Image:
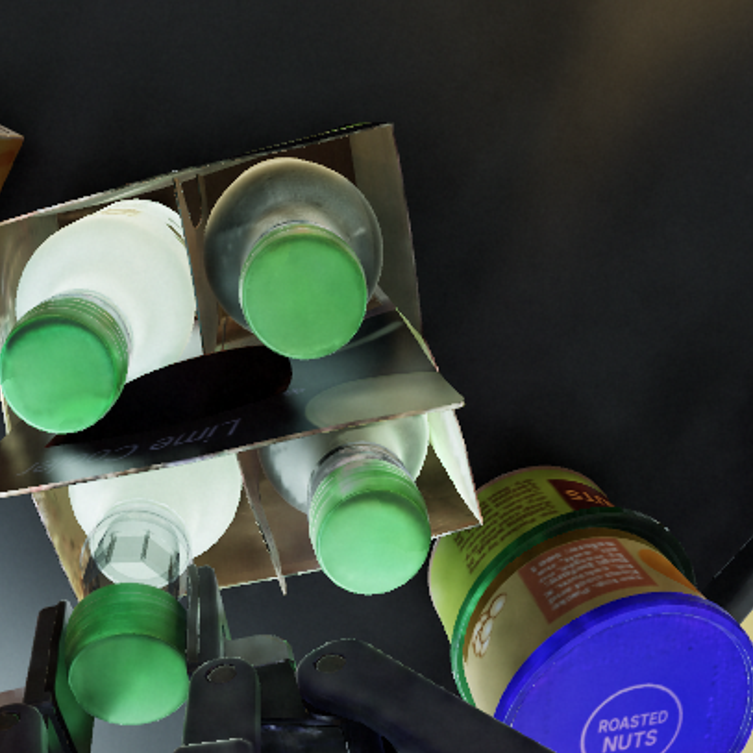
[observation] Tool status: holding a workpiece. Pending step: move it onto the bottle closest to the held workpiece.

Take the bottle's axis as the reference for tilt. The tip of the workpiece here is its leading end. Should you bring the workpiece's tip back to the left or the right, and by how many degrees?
The right, 8°

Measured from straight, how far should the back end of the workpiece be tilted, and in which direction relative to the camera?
4°, toward the camera

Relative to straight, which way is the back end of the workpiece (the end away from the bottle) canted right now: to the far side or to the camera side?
Far side

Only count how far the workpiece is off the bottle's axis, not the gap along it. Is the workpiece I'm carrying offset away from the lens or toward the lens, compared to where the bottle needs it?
It's offset away from the lens.

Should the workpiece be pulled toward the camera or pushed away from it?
pulled

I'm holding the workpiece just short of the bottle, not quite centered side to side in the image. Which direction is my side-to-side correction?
Leftward.

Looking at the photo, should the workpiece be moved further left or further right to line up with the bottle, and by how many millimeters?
Further left, 1.3 mm
